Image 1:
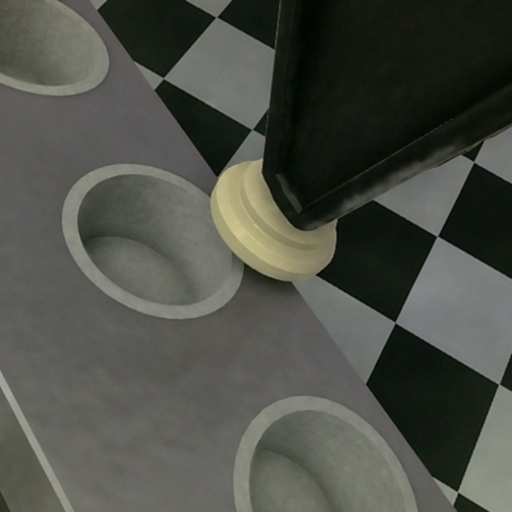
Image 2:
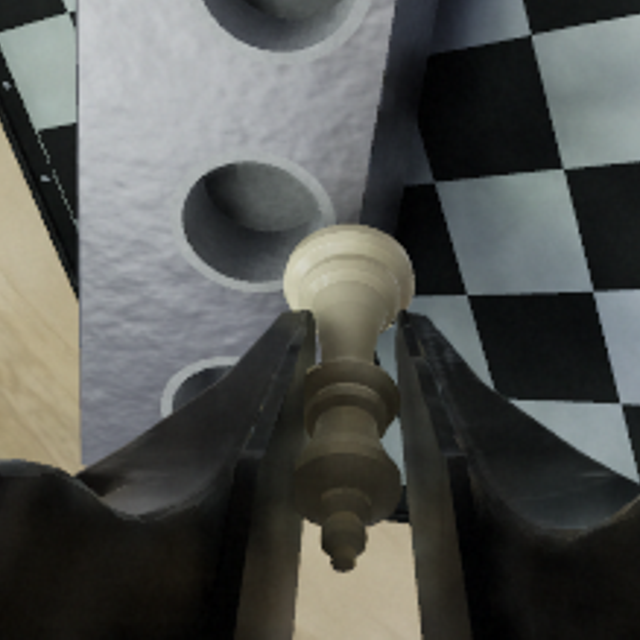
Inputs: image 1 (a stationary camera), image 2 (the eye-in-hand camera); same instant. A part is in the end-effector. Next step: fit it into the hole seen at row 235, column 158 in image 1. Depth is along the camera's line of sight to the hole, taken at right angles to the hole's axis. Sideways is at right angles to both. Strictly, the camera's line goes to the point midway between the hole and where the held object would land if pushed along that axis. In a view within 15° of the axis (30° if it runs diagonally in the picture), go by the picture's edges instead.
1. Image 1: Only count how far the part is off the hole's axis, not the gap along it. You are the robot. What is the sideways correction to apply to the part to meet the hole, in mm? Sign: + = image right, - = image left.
-16 mm
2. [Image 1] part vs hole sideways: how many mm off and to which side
16 mm, right
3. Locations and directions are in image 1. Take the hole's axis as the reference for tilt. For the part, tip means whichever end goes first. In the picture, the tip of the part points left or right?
left
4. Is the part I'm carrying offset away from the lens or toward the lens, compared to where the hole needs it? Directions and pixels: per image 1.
It's offset away from the lens.
